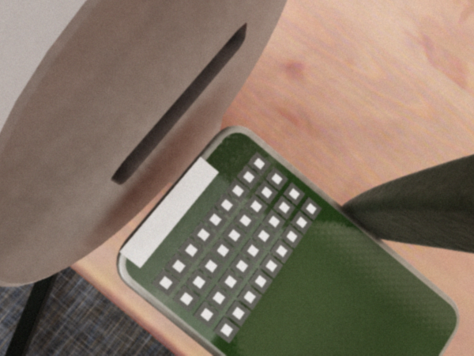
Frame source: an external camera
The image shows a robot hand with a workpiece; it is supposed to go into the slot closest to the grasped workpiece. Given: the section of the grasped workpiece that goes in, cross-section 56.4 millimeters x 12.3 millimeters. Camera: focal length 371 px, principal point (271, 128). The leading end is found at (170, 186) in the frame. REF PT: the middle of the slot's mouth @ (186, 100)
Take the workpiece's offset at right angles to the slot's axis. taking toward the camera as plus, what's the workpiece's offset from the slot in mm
-10 mm

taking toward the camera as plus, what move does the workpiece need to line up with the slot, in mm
+10 mm

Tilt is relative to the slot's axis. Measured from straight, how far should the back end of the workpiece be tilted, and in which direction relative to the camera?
13°, toward the camera

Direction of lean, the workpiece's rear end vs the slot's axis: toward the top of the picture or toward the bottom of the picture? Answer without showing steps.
Down

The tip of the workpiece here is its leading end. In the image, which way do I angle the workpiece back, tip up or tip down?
Tip down

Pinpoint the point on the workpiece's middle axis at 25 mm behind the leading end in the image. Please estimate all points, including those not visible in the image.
(234, 236)

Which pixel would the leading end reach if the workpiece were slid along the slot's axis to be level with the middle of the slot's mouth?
(145, 167)

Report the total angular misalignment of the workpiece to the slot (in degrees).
13°
